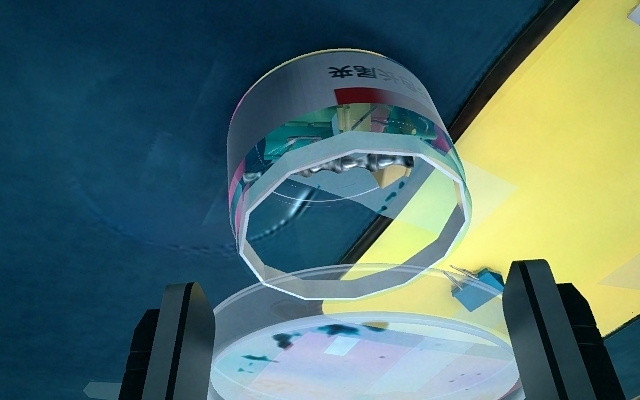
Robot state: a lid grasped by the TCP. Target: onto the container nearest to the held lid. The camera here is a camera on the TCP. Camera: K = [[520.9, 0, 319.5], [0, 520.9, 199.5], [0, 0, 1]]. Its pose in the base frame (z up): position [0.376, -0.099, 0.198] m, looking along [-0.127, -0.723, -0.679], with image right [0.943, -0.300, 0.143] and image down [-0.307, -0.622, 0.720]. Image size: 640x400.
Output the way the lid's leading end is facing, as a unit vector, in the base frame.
[0.15, 0.01, -0.99]
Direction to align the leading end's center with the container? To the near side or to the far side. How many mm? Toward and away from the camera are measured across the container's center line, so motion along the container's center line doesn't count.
Far side, 12.0 mm
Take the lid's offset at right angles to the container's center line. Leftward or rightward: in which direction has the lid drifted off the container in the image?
Leftward
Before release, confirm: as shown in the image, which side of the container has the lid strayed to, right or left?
Left
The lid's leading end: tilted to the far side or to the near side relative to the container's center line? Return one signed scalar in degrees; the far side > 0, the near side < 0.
-1
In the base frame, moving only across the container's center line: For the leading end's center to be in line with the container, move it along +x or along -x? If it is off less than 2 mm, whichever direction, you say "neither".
+x
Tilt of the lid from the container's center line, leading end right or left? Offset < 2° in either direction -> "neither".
Right
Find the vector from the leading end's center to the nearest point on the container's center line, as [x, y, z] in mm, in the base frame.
[6.0, -12.9, 0.0]
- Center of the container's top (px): (356, 236)
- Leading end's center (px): (361, 351)
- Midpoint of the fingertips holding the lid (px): (352, 282)
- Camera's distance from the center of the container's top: 21.5 cm
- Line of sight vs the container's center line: 52°
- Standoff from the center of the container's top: 55.5 mm
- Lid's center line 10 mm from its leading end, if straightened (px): (367, 381)
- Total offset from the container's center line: 14.3 mm
